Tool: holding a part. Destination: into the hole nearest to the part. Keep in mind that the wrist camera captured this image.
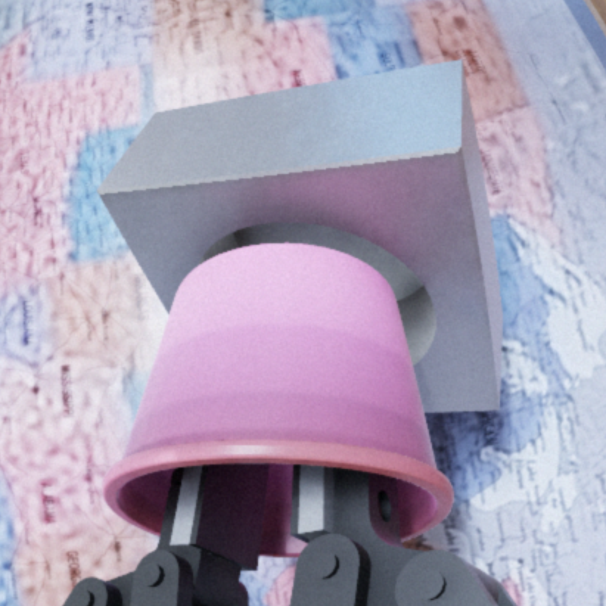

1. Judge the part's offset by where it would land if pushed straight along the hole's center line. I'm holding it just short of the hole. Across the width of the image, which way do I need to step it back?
To the right.

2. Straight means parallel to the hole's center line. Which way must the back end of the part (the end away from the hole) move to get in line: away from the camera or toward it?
Toward it

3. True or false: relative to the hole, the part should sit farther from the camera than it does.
True

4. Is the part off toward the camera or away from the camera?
toward the camera

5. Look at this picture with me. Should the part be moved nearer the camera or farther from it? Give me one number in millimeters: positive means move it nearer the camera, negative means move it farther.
-6.2 mm

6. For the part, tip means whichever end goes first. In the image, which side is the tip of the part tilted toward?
Left

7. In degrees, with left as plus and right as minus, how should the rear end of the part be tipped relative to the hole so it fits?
+14°

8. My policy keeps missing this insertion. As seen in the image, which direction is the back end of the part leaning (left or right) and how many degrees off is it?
Right, 14 degrees
